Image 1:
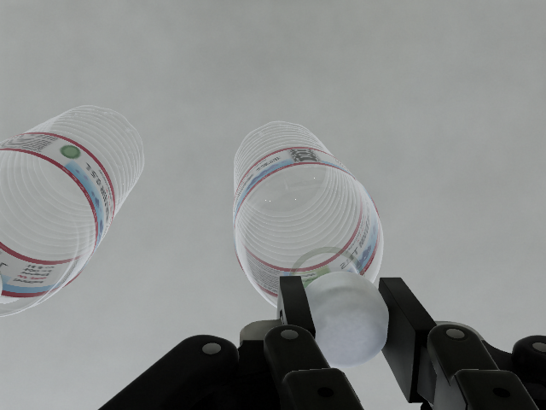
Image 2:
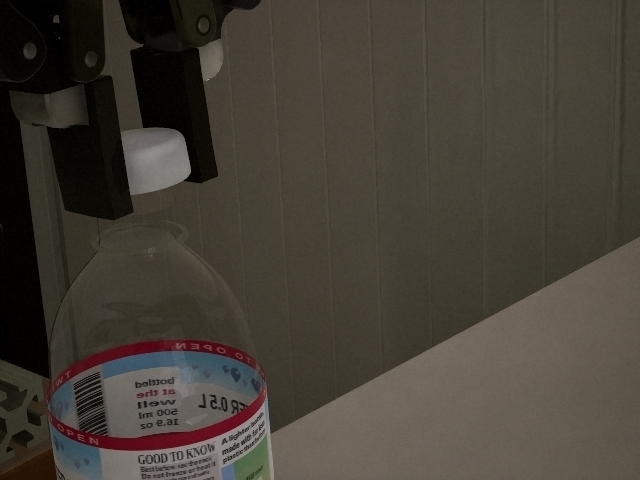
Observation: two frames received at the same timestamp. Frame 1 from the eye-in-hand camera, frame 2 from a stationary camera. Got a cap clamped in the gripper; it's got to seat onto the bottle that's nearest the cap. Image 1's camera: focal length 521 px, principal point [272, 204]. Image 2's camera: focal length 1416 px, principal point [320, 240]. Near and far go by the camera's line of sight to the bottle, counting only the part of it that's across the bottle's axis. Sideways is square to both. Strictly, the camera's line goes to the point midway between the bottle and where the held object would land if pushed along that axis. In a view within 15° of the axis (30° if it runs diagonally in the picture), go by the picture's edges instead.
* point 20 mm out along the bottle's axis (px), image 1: [345, 331]
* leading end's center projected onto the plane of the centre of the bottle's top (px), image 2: [142, 202]
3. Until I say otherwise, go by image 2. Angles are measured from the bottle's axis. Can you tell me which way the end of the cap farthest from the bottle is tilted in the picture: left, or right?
Left
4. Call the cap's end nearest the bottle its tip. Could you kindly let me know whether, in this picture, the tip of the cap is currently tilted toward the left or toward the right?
The tip is tilted toward the right.
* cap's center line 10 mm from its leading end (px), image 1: [345, 326]
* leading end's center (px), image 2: [140, 180]
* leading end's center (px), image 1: [339, 312]
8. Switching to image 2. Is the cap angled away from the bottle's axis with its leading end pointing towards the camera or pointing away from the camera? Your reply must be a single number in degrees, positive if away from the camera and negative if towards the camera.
-2
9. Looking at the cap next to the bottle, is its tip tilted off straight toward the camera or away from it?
Its tip is tilted off toward the camera.
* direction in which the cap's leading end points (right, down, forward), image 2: [0.13, 0.94, 0.32]
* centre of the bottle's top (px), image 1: [332, 298]
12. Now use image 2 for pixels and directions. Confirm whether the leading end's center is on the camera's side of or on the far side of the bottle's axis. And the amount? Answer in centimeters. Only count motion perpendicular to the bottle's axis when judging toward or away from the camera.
camera's side, 0.04 cm
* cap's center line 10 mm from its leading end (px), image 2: [134, 145]
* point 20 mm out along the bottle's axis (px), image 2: [129, 133]
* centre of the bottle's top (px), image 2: [135, 202]
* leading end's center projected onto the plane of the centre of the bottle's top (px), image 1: [335, 302]
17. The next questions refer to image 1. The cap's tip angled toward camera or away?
away
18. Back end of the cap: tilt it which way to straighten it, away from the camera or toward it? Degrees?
Away from the camera, 5°
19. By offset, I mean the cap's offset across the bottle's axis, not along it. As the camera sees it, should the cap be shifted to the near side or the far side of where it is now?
the near side
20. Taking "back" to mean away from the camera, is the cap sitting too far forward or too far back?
too far back
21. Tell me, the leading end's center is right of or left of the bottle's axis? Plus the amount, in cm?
right, 0.05 cm
